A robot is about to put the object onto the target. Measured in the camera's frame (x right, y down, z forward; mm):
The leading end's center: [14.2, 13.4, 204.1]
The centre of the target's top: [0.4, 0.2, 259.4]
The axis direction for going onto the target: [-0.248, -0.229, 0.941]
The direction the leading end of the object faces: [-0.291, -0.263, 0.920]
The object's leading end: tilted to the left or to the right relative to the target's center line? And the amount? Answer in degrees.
left, 3°
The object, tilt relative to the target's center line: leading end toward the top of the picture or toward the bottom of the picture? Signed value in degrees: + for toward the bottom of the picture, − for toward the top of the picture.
-2
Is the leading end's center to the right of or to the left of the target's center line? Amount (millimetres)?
left, 0.7 mm
